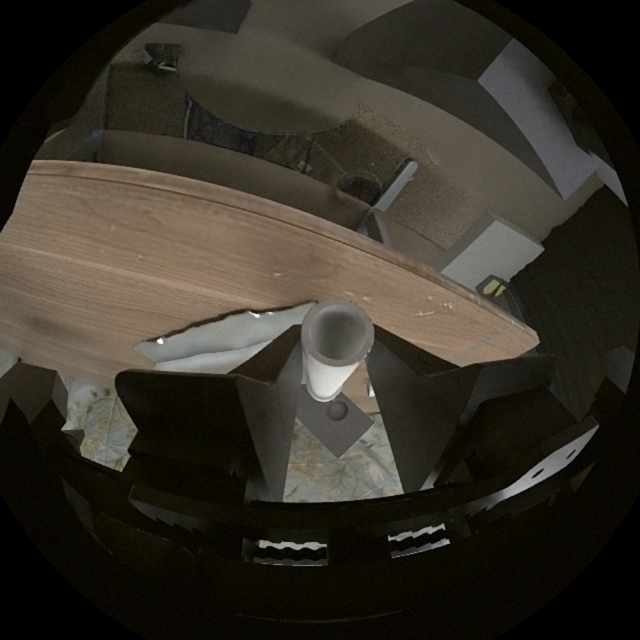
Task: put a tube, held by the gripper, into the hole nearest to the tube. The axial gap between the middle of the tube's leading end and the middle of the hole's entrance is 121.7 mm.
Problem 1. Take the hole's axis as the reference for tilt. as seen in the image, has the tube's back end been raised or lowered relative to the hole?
it's been lowered.
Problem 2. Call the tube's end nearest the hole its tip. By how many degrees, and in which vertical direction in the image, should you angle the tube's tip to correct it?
10° down
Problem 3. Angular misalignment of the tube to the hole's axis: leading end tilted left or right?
Left
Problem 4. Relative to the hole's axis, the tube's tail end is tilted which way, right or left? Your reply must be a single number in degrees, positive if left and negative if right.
-6
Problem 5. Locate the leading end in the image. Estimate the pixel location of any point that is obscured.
(323, 385)
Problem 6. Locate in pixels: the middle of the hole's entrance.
(336, 410)
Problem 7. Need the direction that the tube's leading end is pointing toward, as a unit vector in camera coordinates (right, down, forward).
[-0.01, 0.36, 0.93]
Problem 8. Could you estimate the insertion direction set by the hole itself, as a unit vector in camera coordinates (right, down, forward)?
[0.10, 0.51, 0.85]
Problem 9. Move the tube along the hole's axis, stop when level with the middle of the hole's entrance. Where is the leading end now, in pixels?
(331, 407)
